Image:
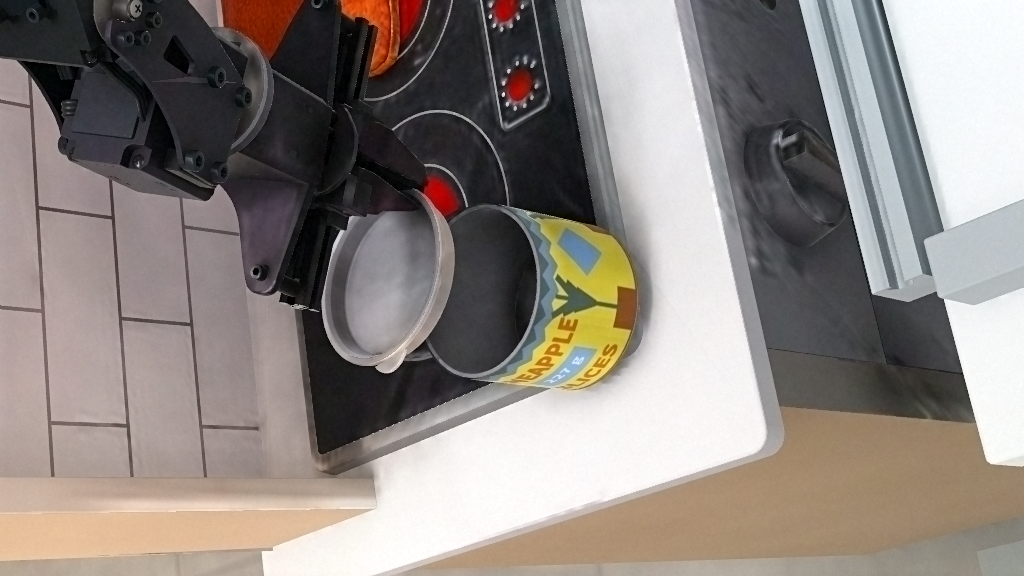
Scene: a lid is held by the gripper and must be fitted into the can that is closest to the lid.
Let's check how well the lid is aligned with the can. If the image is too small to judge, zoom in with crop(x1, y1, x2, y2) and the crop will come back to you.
crop(290, 130, 580, 420)
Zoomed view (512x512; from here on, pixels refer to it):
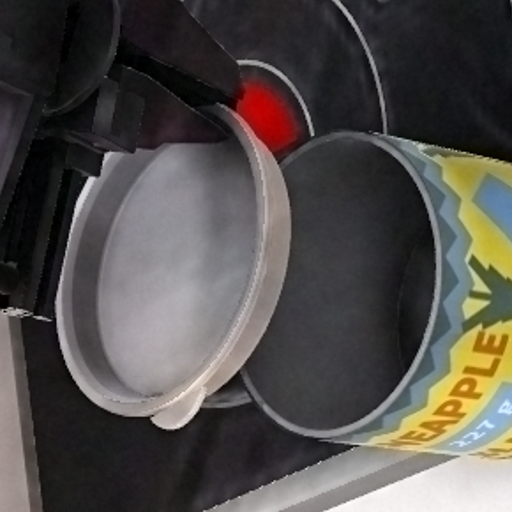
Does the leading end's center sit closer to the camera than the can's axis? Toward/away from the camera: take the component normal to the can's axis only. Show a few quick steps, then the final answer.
Leading end at (193, 266), can at (329, 283)
Gap along the axis ≈ 21.2 mm
Pushed straight in, it lands at (271, 278)
Its miss has a component of 57.8 px farther from the camera
Scale that way ≈ 3.32 px/mm
Offset = 57.8 / 3.32 = 17.4 mm
Final answer: No
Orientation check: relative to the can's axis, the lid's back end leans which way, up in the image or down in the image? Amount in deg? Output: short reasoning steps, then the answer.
Leading end at (193, 266)
10 mm back along its center line: (155, 254)
If it were straight, that would be at (155, 259)
The difference has a component of 5.7 px up in the image
At about 5.07 px/mm, that's 5.7 / 5.07 = 1.1 mm
Its back end leans asin(1.1 / 10) = 6° that way, so its leading end points down in the image
Final answer: 6 degrees up
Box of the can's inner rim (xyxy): [232, 139, 434, 428]
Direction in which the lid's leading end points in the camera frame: [0.71, 0.23, 0.66]
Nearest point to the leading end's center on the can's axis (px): (251, 270)
